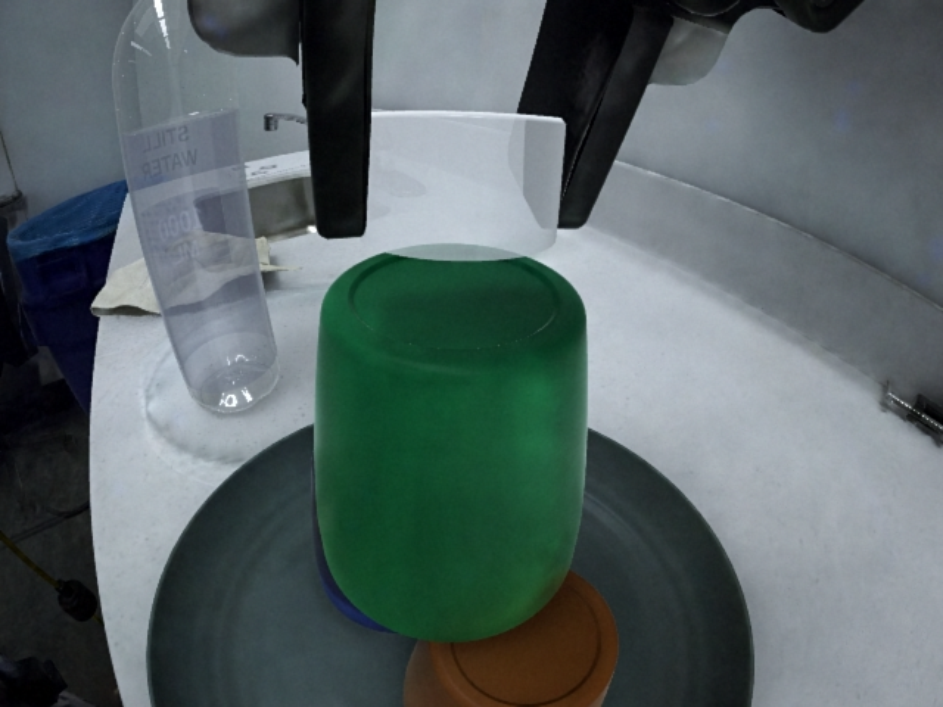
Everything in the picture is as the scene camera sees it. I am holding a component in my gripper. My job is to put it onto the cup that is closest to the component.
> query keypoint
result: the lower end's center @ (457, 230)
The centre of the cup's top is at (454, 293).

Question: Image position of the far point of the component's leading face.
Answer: (457, 209)
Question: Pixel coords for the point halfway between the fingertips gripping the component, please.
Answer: (447, 195)
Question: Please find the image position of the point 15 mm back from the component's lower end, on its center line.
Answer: (460, 130)
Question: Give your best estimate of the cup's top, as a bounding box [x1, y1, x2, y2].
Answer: [320, 243, 585, 375]
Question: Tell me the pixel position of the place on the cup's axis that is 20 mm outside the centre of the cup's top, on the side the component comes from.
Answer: (457, 192)
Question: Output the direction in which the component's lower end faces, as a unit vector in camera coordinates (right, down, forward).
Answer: [-0.04, 0.87, 0.50]
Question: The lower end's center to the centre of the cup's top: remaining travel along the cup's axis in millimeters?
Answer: 17.5 mm
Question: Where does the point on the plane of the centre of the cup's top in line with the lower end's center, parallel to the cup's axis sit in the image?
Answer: (454, 328)
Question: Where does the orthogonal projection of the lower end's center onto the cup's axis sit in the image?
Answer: (456, 205)
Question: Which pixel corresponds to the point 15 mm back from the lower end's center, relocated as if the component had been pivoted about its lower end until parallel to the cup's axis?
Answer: (460, 131)
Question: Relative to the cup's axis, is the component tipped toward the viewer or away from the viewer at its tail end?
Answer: Away
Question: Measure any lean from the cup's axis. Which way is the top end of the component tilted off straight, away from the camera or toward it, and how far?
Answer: Away from the camera, 5.5 degrees
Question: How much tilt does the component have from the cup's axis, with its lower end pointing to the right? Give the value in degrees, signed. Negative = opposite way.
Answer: 0.3
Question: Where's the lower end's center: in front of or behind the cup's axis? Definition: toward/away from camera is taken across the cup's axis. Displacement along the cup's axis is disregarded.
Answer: In front
